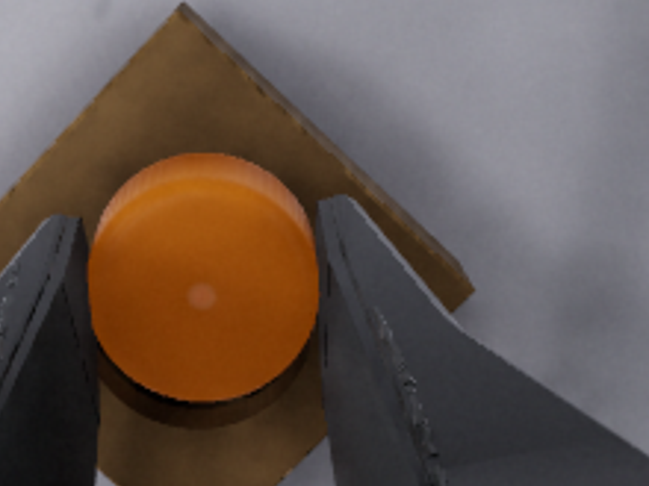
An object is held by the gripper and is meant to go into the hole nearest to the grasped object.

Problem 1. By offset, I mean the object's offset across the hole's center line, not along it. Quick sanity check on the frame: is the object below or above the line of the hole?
Above
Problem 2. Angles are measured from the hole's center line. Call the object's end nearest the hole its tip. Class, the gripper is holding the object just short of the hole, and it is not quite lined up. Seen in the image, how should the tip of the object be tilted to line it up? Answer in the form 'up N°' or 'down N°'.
down 4°
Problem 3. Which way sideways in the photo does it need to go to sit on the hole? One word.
left
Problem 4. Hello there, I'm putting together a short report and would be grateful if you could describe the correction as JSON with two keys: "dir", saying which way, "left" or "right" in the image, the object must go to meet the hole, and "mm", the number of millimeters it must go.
{"dir": "left", "mm": 1}
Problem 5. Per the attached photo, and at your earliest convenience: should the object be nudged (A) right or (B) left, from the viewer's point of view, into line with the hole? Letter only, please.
B
